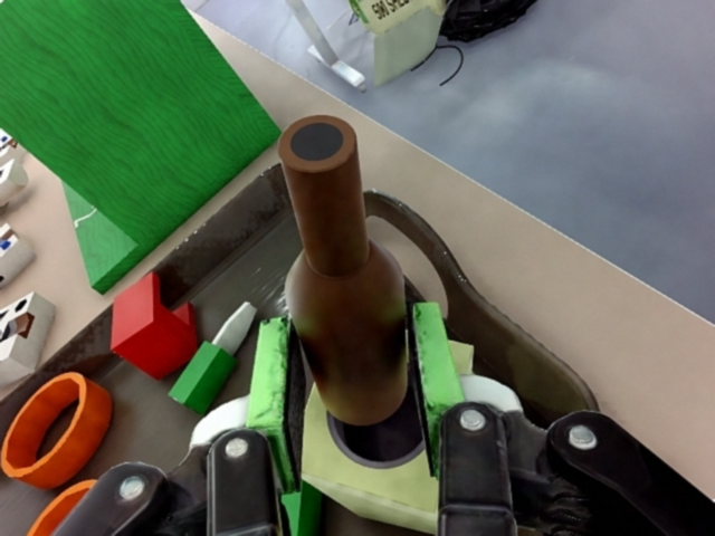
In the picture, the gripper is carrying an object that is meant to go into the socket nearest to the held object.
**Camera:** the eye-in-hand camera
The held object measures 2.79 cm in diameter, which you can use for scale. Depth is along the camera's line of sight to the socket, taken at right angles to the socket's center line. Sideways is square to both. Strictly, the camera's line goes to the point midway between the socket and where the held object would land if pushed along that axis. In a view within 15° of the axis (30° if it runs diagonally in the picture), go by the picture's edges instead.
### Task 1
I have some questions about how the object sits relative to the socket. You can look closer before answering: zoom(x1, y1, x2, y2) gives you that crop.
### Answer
zoom(300, 136, 700, 536)
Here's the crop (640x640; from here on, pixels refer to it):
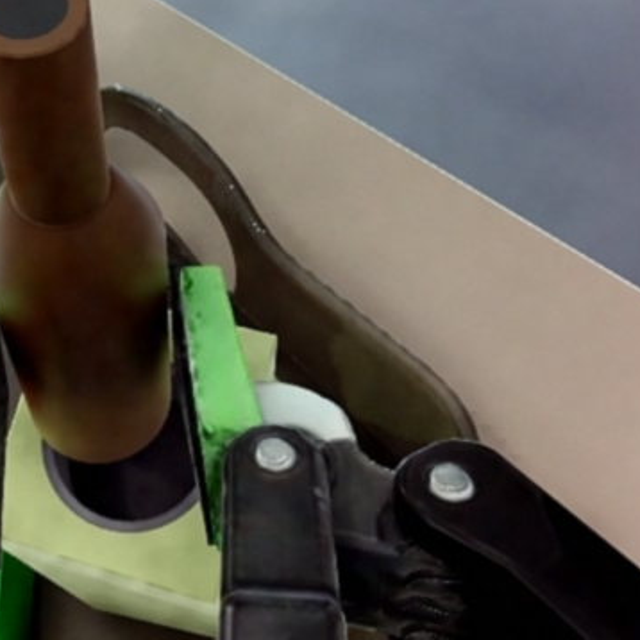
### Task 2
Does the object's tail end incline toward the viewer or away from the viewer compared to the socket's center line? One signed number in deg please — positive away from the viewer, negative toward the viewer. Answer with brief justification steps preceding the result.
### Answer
Leading end at (99, 393)
50 mm back along its center line: (75, 265)
If it were straight, that would be at (54, 297)
The difference has a component of 21.1 px away from the viewer
At about 5.99 px/mm, that's 21.1 / 5.99 = 3.5 mm
Its tail end leans asin(3.5 / 50) = 4° that way, so its leading end points toward the viewer
Answer: 4
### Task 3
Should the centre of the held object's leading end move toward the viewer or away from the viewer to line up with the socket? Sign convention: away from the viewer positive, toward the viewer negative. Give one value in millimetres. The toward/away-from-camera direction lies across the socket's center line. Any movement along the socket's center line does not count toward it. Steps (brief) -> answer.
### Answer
Leading end at (99, 393), socket at (129, 439)
Gap along the axis ≈ 6.5 mm
Pushed straight in, it lands at (103, 403)
Its miss has a component of 44.0 px away from the viewer
Scale that way ≈ 4.9 px/mm
Offset = 44.0 / 4.9 = 9.0 mm
Answer: -9.0
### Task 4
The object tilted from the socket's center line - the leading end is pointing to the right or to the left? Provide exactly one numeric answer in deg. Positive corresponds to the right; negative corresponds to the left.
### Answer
-6
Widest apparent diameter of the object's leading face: 143 px
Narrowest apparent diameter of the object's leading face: 133 px
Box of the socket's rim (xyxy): [52, 363, 209, 521]
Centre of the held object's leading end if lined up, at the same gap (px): (126, 431)
